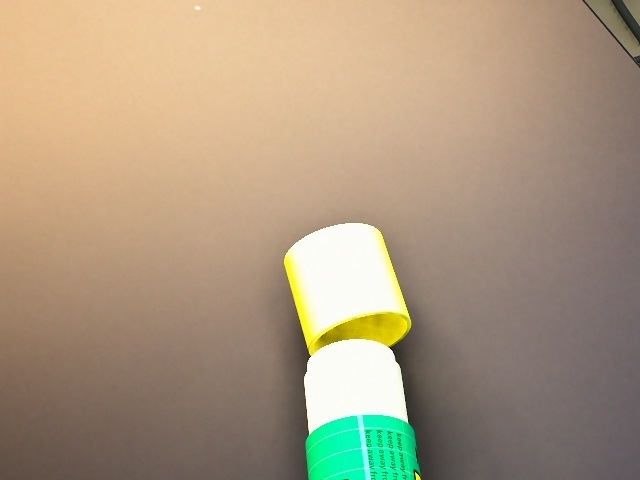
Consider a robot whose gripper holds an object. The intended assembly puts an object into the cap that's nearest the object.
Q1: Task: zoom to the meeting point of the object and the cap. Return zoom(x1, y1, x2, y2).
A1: zoom(220, 230, 470, 480)
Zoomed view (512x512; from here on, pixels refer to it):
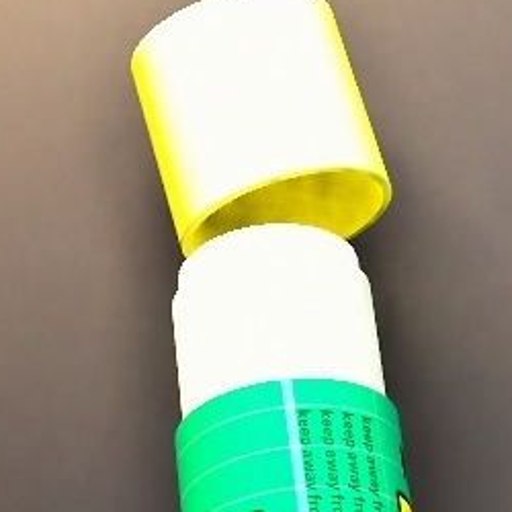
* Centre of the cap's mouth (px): (287, 221)
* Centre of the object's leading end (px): (267, 268)
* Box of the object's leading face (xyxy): [177, 221, 357, 312]
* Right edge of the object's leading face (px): (357, 253)
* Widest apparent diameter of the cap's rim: 201 px
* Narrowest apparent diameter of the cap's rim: 79 px
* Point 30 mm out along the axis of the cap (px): (348, 420)
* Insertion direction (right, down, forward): [-0.26, -0.85, 0.47]
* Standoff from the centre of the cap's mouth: 0.56 cm
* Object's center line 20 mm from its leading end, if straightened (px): (308, 401)
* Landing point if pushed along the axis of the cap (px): (256, 231)
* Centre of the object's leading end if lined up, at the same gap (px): (298, 257)
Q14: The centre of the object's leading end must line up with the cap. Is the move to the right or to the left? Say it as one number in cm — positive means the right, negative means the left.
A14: 0.44
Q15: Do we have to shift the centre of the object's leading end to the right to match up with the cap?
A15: Yes
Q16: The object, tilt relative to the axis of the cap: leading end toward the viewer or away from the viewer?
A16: Away
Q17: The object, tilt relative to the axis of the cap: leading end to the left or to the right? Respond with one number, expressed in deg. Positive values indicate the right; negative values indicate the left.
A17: 9
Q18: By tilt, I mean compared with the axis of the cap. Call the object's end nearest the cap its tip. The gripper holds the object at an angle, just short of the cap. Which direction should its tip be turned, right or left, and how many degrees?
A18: Left, 9 degrees
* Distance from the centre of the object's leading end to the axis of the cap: 0.44 cm
